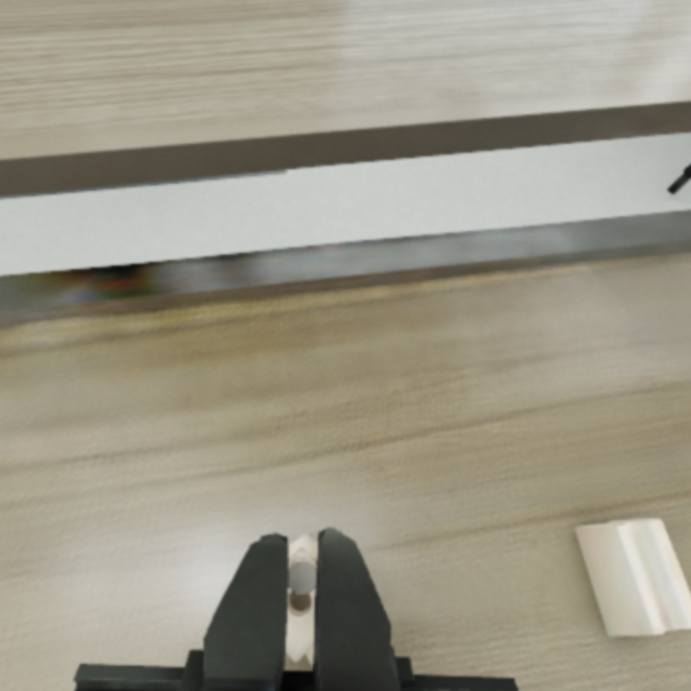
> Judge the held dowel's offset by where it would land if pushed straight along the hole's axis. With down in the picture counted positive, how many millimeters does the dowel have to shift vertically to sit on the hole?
11.9 mm
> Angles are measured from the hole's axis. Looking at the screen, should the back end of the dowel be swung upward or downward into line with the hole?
upward
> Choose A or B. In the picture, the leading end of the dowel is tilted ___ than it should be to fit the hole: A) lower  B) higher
B
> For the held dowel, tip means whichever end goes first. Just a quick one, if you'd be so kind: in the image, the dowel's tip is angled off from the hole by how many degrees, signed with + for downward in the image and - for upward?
-3°
